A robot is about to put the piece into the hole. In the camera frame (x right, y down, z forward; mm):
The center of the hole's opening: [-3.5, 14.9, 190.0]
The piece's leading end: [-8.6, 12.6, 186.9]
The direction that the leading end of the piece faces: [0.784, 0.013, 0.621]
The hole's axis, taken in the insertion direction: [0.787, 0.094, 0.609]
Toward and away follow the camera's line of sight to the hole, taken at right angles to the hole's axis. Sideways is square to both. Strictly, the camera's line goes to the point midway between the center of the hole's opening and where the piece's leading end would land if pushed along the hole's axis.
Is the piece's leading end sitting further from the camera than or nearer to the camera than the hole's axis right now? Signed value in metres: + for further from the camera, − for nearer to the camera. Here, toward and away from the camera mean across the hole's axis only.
0.0006
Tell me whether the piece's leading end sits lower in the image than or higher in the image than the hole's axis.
higher
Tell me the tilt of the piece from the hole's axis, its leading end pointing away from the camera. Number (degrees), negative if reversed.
0.6
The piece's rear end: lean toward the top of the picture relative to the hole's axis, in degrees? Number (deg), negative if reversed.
-4.7
